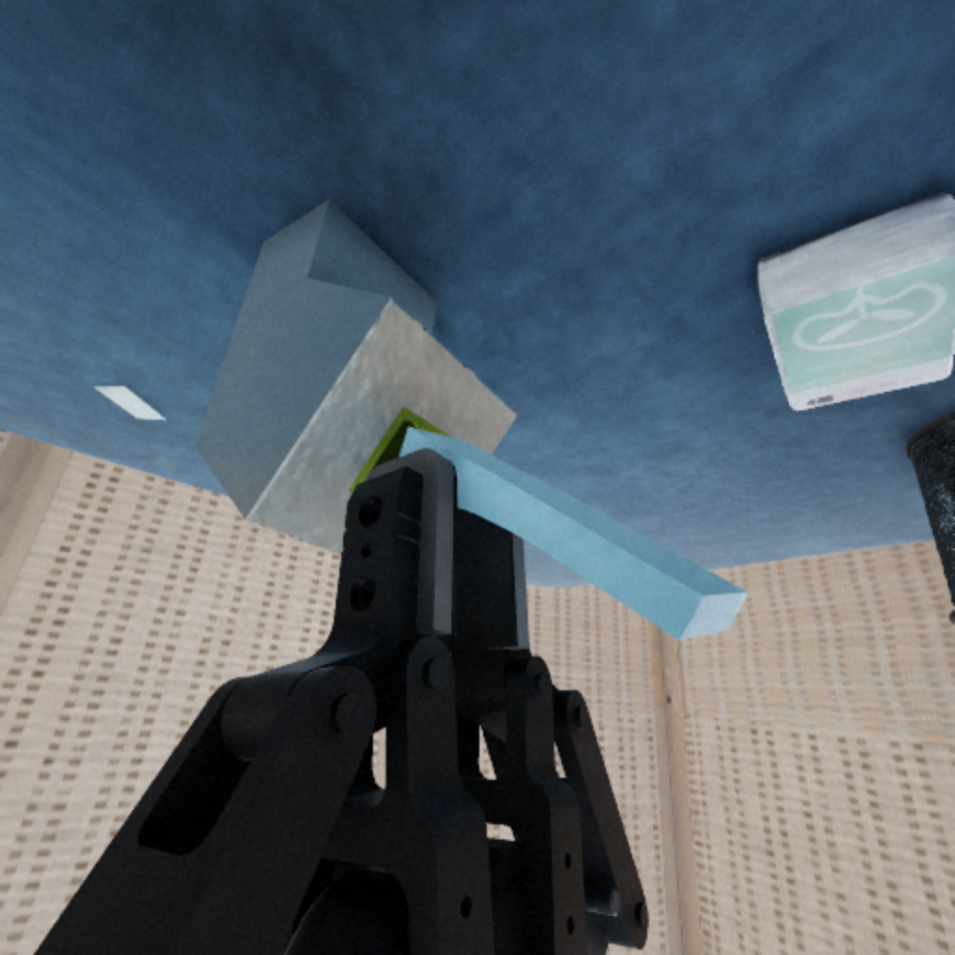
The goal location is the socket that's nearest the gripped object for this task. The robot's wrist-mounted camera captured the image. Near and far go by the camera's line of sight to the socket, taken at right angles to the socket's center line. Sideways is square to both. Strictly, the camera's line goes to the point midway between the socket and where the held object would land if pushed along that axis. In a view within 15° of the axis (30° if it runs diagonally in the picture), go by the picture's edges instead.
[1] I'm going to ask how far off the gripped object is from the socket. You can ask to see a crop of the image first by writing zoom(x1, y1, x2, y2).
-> zoom(230, 320, 640, 730)
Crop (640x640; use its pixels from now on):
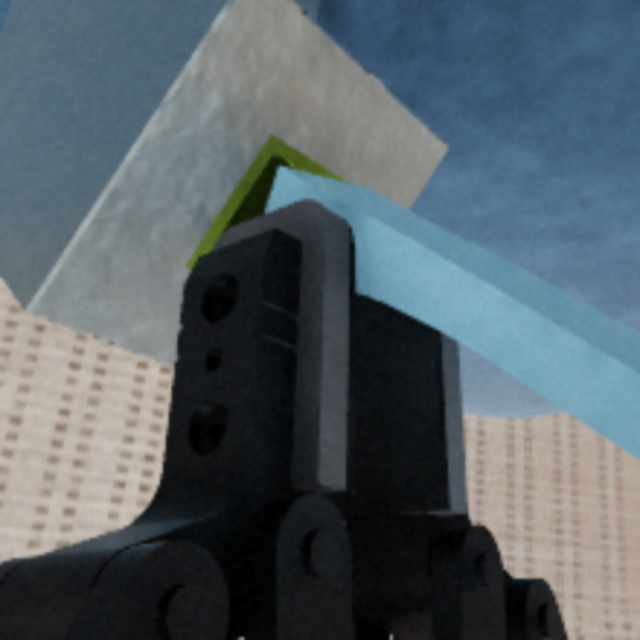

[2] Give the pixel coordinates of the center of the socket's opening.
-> (287, 232)

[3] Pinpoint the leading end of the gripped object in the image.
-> (307, 229)

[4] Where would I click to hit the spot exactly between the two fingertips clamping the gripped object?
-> (337, 300)

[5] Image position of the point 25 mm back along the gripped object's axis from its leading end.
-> (407, 289)

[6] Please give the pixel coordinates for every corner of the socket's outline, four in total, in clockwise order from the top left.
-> (278, 145), (363, 207), (295, 312), (201, 263)

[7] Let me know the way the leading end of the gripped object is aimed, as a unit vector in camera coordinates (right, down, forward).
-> [-0.63, -0.35, 0.70]

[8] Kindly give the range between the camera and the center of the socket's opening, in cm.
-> 14.3 cm

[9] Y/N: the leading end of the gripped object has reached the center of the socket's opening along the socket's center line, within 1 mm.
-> no

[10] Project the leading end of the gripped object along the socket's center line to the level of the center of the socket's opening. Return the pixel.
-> (270, 205)

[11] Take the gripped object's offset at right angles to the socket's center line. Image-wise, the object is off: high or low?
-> High

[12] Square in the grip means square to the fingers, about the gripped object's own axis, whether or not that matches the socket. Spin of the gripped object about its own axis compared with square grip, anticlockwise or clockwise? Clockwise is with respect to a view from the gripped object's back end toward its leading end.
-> anticlockwise

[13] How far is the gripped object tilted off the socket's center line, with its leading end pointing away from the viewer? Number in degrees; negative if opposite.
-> -0.9

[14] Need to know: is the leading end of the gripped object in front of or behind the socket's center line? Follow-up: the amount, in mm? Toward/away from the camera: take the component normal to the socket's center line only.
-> in front, 6 mm

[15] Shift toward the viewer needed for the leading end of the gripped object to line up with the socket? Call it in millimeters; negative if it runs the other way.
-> -6

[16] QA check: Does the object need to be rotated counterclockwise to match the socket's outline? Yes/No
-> No

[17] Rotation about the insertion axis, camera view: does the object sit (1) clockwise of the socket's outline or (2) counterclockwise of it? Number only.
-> 2

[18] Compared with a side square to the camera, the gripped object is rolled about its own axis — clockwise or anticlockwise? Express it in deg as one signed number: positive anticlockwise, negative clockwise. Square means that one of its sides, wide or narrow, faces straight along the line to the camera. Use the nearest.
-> 12.4

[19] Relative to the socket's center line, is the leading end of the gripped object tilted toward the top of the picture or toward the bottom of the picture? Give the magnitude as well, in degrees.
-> down, 1.5°
